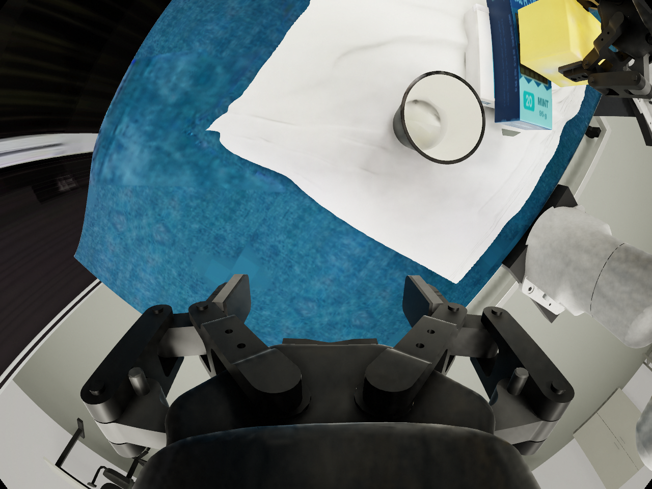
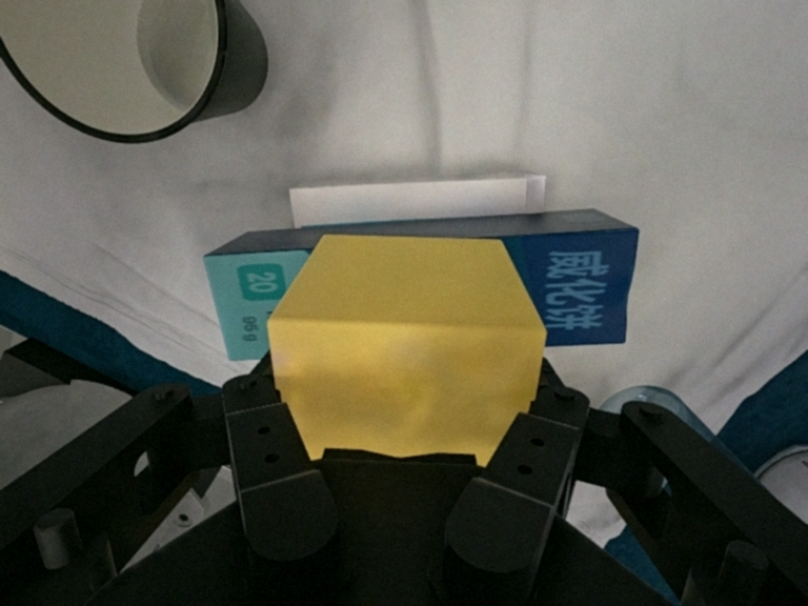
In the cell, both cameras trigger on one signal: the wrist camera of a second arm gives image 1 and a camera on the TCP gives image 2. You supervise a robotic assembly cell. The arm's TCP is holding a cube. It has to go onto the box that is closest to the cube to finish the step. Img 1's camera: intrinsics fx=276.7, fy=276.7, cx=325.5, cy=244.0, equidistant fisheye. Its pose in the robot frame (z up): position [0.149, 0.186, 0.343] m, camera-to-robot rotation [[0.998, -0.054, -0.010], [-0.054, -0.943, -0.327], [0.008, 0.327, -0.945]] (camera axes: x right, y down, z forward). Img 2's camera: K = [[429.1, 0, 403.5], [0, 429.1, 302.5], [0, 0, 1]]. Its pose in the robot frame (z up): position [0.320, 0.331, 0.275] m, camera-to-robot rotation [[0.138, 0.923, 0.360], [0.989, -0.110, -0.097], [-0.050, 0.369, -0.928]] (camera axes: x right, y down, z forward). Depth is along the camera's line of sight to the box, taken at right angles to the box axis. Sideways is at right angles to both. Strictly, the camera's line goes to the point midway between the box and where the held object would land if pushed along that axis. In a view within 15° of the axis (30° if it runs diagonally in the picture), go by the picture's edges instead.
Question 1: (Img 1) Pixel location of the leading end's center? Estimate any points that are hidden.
[541, 48]

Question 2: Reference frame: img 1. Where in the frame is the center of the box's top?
[533, 47]

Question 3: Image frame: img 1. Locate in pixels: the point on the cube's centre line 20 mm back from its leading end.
[553, 45]

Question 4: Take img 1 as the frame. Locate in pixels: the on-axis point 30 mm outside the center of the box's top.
[550, 41]

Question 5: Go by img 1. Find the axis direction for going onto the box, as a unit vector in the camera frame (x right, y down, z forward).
[-0.01, -0.33, 0.94]

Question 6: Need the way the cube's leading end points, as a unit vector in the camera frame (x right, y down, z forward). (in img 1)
[-0.09, -0.32, 0.94]

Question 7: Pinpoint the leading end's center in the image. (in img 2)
[409, 315]

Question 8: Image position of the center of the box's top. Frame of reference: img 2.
[416, 300]

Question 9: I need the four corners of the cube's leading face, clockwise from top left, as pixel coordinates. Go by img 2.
[322, 233], [501, 238], [482, 384], [332, 378]

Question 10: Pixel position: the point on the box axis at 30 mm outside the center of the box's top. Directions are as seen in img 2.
[415, 329]

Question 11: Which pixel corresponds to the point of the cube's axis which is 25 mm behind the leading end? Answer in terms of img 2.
[407, 346]

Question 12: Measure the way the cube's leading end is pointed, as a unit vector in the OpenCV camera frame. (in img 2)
[0.03, -0.44, 0.90]

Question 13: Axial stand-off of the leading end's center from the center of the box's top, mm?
11 mm

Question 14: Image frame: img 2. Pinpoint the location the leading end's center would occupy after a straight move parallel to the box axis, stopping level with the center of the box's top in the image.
[410, 305]

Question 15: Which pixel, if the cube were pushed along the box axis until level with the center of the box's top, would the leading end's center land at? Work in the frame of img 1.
[535, 50]

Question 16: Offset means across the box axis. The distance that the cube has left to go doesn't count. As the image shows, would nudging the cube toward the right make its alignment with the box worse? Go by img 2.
No

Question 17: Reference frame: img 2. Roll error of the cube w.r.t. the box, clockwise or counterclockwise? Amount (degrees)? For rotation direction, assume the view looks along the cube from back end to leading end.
6° clockwise

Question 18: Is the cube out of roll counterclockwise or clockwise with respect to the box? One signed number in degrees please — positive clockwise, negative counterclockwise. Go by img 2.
6

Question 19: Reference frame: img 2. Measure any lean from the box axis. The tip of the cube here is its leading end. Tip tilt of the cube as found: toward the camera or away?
As found, the tip is tilted 5° toward the camera.

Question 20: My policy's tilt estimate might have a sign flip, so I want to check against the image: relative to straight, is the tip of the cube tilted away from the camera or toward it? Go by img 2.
The tip is tilted toward the camera.

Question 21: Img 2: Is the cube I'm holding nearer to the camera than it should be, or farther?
It's farther than it should be.

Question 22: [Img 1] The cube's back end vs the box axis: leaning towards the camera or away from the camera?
away

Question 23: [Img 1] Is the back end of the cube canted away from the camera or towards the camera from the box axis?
away
